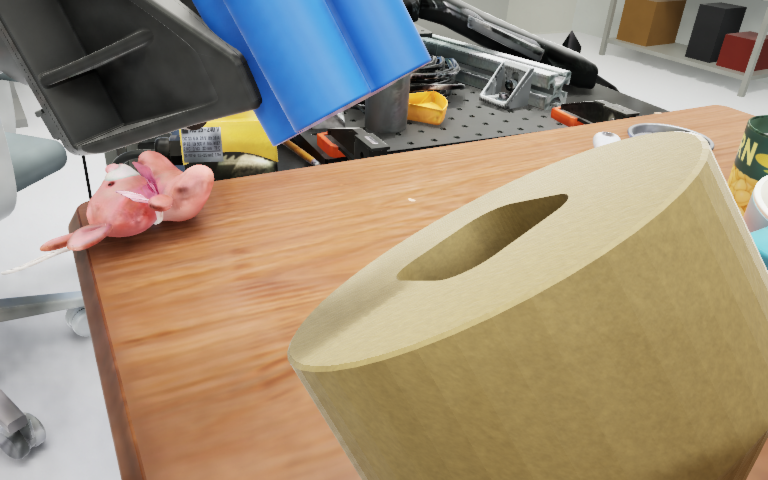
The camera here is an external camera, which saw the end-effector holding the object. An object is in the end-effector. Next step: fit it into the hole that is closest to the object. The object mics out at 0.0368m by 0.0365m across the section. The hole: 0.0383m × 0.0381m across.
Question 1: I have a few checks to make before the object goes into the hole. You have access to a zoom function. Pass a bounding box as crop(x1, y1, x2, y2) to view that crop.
crop(180, 0, 620, 440)
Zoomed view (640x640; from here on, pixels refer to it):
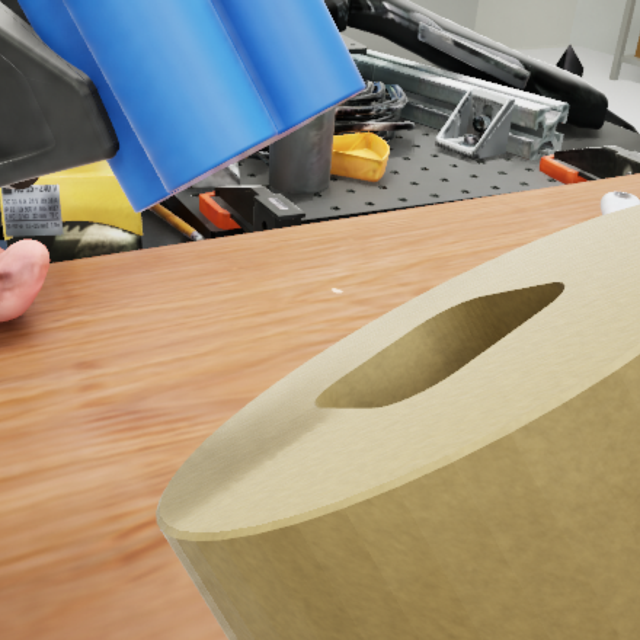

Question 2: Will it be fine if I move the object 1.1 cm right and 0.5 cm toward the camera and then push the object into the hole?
Not yet. Tilt the object's back end 2° away from the camera, pivoting on its leading end. Then make that move, and guide it straight in.

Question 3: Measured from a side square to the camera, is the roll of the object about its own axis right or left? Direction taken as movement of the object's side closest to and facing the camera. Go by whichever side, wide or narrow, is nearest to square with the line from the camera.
right

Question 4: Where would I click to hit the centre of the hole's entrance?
x=432, y=346

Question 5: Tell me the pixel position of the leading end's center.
x=247, y=153

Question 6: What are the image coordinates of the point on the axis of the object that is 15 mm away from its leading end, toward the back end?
x=203, y=68

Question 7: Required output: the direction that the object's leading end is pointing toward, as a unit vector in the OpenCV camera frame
[0.46, 0.87, 0.19]

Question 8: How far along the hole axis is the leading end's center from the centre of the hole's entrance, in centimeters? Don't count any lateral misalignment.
4.2 cm

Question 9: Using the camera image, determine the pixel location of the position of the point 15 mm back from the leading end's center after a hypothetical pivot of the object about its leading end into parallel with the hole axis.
x=201, y=70

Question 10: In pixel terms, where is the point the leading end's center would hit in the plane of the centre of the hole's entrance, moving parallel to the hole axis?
x=369, y=373
